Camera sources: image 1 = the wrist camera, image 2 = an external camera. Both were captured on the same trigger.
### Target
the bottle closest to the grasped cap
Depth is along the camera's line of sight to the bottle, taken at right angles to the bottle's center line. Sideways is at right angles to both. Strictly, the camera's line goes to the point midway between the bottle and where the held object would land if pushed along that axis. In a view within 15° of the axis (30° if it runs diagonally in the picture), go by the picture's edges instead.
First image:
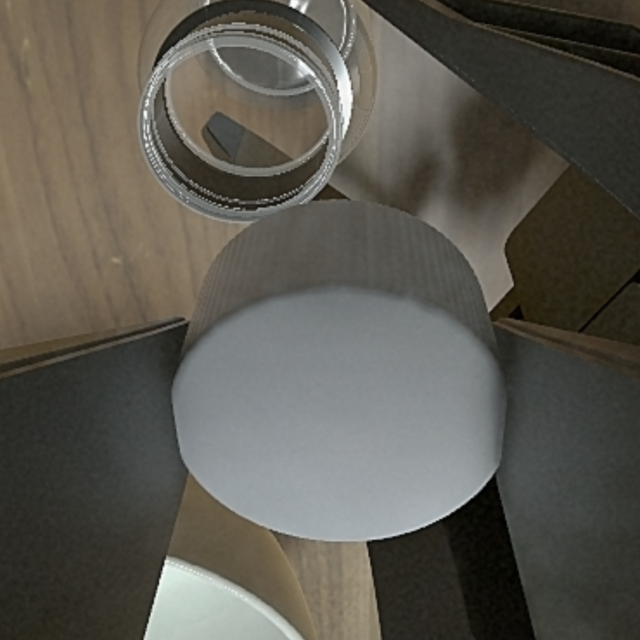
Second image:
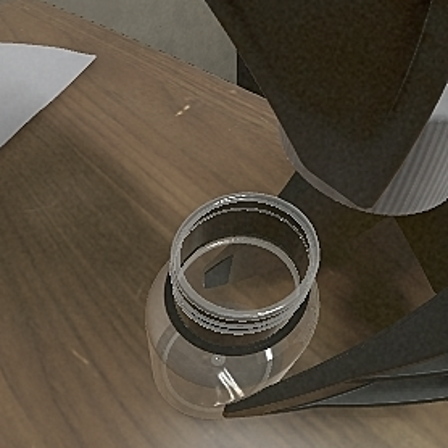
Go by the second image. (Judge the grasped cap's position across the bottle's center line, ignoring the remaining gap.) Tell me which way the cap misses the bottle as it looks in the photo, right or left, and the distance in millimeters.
Right, 20 millimeters
